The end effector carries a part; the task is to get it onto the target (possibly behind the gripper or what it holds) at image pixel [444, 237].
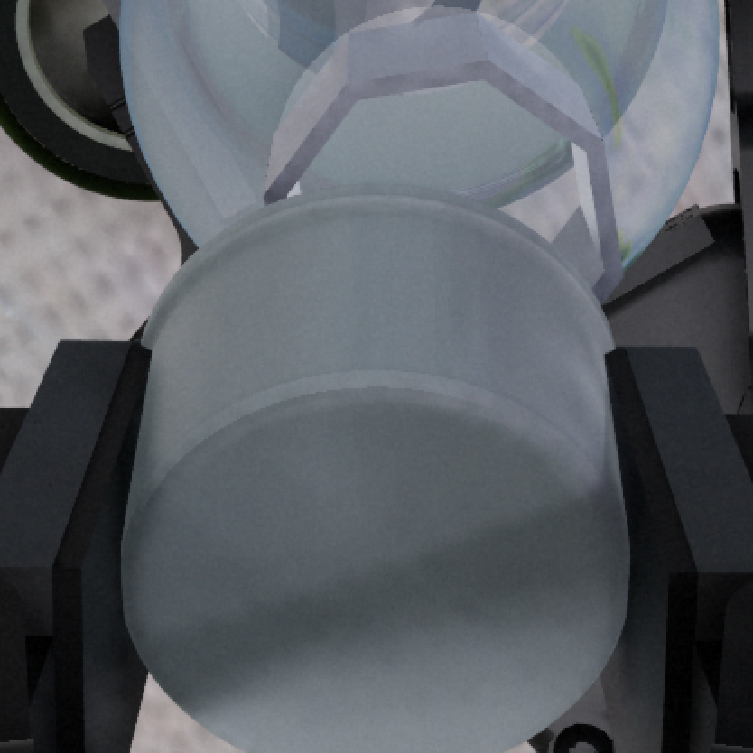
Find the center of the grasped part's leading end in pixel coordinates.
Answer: x=378, y=388
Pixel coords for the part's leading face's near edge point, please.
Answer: x=363, y=180
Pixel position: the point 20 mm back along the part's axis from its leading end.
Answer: x=375, y=580
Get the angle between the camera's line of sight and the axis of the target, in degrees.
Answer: 18°
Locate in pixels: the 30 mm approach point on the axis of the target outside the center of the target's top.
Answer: x=460, y=390
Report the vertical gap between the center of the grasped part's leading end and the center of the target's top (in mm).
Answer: 7.5 mm
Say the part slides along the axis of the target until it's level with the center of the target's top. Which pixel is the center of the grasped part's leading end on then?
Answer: x=377, y=350
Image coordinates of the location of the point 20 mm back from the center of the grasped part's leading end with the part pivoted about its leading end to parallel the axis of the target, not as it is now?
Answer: x=379, y=509
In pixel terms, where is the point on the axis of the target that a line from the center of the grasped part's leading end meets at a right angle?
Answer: x=448, y=270
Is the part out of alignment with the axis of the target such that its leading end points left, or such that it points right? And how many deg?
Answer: right, 1°
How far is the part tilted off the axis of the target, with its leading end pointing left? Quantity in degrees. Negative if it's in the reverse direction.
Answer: -1
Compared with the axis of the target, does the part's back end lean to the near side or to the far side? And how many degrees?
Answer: far side, 14°
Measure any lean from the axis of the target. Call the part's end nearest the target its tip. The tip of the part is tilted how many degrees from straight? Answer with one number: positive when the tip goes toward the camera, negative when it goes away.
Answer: +14°
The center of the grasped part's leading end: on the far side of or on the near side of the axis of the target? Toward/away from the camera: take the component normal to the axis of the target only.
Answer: far side
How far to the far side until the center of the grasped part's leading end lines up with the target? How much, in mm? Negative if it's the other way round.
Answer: -8.5
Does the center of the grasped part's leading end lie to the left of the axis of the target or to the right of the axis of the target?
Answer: left
